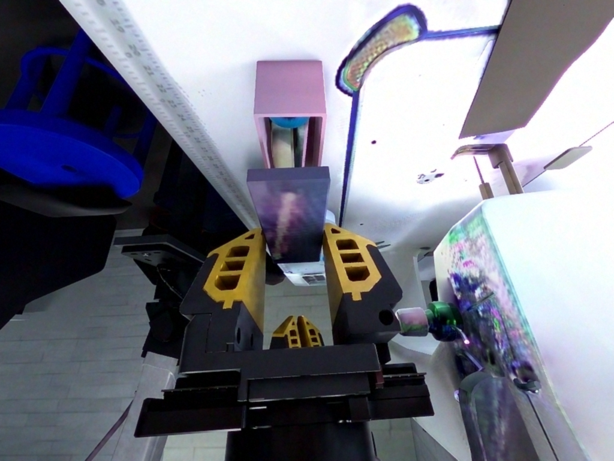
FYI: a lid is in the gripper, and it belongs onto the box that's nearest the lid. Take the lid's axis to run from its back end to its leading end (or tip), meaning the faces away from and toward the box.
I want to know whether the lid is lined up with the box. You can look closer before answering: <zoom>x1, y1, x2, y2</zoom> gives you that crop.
<zoom>210, 70, 430, 290</zoom>
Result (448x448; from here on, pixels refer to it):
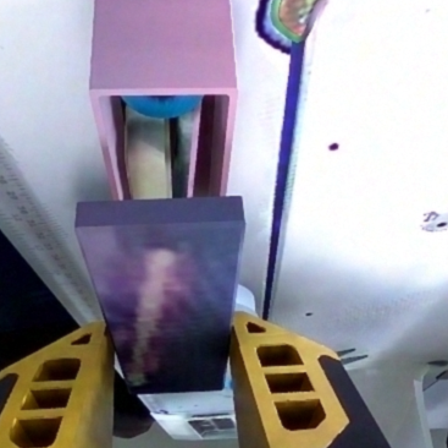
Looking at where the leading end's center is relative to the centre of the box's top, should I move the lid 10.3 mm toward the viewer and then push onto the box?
Not yet. Tilt the lid's back end 7° away from the viewer, pivoting on its leading end. Then make that move, and push it straight on.
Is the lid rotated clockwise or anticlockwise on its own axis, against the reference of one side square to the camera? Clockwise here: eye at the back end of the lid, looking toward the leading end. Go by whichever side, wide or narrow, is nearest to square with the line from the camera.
Anticlockwise
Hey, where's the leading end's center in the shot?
(170, 311)
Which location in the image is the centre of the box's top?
(169, 213)
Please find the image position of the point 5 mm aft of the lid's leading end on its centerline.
(170, 326)
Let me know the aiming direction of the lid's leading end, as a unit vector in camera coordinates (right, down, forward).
[-0.05, -0.88, 0.48]
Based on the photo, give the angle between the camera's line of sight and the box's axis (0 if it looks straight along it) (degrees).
55
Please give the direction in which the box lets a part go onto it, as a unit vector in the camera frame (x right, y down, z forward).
[-0.03, -0.93, 0.37]
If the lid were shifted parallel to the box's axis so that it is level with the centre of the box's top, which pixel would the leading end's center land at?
(169, 231)
